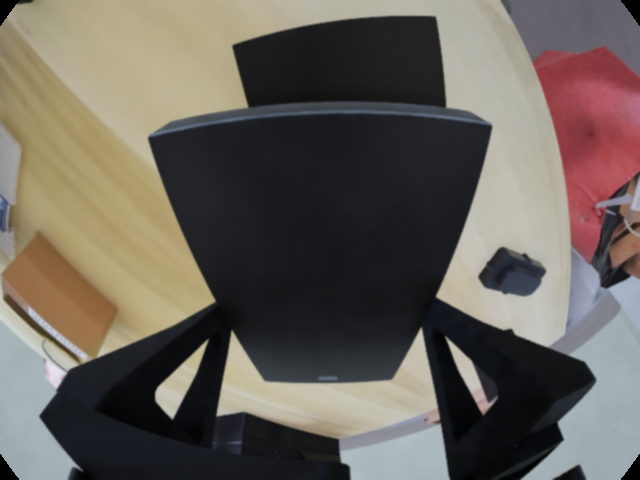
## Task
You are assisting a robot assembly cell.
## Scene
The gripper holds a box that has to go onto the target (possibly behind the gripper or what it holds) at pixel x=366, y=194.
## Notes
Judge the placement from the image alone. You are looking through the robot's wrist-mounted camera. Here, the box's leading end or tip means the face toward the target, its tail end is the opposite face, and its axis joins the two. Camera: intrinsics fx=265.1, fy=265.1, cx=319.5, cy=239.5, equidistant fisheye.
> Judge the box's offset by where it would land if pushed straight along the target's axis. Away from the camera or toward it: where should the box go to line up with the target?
Toward it
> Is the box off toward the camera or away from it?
away
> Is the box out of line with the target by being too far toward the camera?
No
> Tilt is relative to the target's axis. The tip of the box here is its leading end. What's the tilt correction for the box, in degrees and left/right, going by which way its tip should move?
4° left
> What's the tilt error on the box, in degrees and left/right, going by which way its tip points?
4° right
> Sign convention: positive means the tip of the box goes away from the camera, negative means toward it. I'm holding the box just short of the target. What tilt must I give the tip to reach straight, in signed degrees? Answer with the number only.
5
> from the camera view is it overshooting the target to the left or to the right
to the left
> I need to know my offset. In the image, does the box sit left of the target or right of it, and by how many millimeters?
Left of it, 28 mm
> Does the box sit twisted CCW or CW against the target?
It sits twisted 9° CW.
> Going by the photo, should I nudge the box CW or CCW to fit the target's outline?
Nudge it 9° CCW.
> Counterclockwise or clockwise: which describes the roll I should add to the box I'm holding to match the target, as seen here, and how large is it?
Counterclockwise, 9°.
